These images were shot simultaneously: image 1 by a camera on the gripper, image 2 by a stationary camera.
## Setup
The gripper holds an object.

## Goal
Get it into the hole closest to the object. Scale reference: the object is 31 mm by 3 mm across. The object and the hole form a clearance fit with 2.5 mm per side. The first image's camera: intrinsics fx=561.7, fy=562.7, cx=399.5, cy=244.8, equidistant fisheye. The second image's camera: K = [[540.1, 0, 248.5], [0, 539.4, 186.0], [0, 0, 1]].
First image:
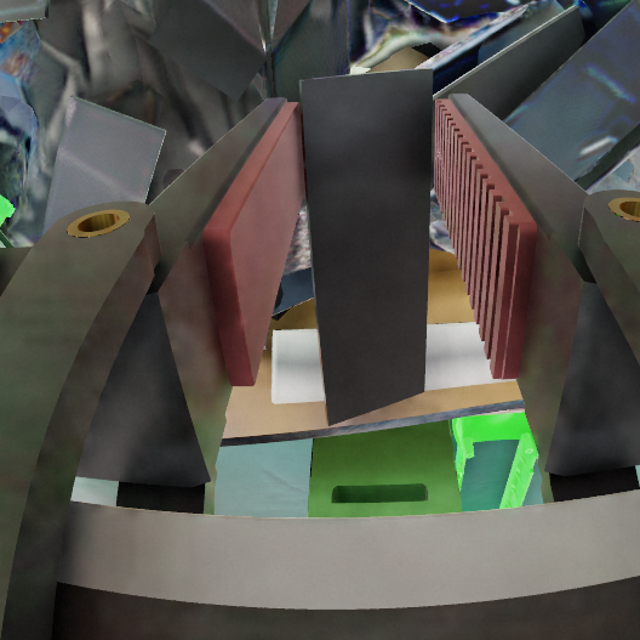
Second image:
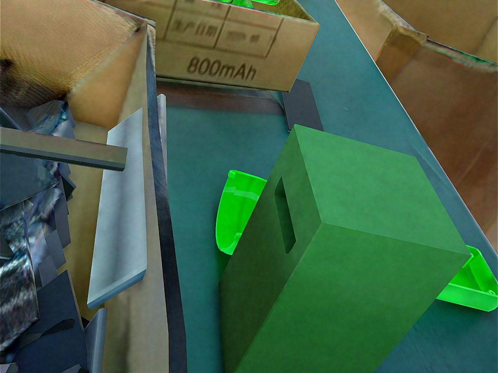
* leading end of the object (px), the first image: x=375, y=406
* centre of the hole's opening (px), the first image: x=379, y=493
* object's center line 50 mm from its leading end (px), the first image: x=371, y=252
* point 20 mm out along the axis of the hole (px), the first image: x=378, y=462
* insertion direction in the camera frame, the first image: [0.00, 0.85, 0.52]
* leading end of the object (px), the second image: x=126, y=159
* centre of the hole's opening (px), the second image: x=284, y=214
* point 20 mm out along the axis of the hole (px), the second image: x=231, y=202
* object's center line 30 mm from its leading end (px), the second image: x=28, y=143
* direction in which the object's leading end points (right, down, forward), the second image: [0.96, 0.15, 0.23]
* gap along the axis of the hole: 59.0 mm
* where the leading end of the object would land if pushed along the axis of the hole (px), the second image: x=292, y=198
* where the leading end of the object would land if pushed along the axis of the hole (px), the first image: x=380, y=511
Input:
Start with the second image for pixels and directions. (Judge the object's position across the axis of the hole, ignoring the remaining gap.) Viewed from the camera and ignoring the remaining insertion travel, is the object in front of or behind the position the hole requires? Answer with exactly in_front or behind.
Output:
in_front
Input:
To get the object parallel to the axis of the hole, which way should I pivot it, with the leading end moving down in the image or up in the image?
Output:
down
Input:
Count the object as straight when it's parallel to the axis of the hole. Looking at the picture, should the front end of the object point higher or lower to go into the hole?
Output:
lower
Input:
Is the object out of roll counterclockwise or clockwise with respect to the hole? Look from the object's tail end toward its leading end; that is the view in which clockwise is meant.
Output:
counterclockwise
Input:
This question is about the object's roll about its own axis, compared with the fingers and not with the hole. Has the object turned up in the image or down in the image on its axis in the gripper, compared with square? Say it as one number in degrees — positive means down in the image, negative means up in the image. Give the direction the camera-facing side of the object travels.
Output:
-25
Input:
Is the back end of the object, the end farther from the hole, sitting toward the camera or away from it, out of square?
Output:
Away from it
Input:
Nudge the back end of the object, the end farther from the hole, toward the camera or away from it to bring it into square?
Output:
Toward the camera
